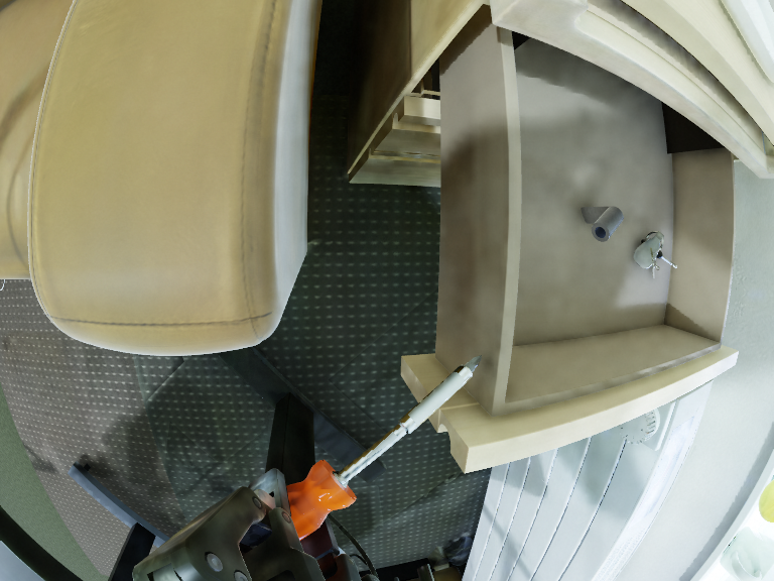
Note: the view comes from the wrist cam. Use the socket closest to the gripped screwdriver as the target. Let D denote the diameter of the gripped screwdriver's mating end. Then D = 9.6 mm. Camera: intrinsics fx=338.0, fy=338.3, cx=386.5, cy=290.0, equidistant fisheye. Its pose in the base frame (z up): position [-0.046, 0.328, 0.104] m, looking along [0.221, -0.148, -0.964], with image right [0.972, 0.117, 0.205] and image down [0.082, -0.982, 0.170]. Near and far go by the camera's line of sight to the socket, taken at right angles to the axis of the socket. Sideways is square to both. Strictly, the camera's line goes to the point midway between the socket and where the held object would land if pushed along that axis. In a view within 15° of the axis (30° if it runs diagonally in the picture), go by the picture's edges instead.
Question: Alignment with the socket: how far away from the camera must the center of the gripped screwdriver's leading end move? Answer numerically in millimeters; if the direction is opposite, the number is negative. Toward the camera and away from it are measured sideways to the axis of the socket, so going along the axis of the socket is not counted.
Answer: -2

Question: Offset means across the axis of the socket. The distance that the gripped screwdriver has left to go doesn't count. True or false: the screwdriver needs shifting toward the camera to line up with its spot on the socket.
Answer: True

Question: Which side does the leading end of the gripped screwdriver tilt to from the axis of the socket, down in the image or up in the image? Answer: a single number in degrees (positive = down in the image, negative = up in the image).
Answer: -1.5

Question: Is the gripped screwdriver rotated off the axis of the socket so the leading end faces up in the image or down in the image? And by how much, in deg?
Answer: Up, 1.5°

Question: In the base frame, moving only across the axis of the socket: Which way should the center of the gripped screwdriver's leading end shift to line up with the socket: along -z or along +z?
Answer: +z

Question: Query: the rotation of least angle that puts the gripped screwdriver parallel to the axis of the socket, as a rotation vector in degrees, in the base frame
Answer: [0, -1, -1]

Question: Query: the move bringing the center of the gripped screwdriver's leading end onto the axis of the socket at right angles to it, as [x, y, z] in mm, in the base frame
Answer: [-0.4, 1.1, 1.7]

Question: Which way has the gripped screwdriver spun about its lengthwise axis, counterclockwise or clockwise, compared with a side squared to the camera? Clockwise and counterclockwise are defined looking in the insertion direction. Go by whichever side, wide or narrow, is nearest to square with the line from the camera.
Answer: Counterclockwise

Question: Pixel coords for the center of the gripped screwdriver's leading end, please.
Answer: (481, 355)

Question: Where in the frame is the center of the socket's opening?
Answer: (600, 232)

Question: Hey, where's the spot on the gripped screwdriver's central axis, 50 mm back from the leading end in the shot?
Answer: (417, 415)

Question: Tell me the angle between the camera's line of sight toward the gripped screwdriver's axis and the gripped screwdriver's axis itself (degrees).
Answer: 66.8°

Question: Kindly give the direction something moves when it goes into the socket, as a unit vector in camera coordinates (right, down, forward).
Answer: [0.77, -0.55, 0.31]

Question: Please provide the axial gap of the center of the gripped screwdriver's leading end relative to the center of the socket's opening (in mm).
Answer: 150 mm

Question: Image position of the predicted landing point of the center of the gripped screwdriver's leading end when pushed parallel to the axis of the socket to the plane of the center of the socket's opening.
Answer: (599, 233)
